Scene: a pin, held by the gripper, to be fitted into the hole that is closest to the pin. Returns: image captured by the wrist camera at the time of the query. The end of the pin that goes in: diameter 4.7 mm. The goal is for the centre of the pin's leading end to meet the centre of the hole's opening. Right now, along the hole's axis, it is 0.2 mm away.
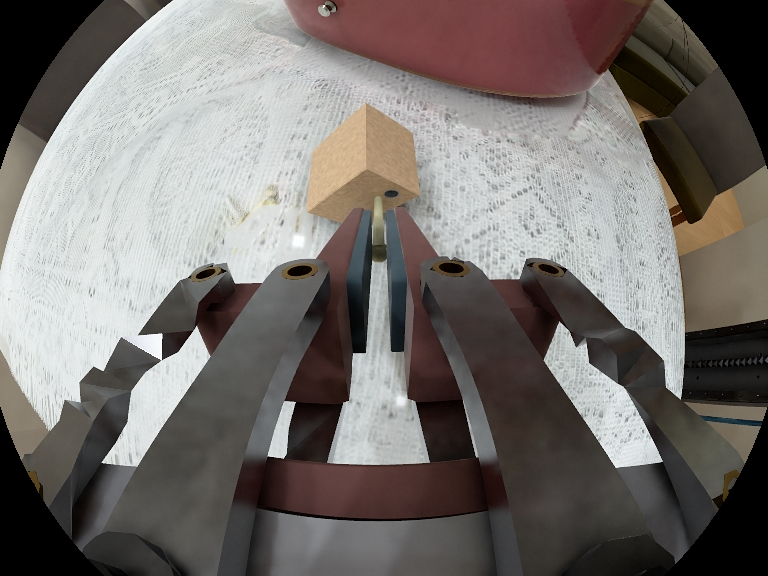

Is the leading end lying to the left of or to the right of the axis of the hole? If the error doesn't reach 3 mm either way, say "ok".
Left
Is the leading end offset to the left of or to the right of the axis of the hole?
Left
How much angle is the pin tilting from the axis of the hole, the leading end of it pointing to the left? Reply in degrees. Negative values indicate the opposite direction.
-1
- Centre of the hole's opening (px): (391, 193)
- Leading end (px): (378, 197)
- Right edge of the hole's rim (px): (398, 193)
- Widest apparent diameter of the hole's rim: 14 px
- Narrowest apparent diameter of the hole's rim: 7 px
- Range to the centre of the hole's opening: 12.2 cm
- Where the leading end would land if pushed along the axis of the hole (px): (378, 197)
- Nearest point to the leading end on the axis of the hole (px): (391, 194)
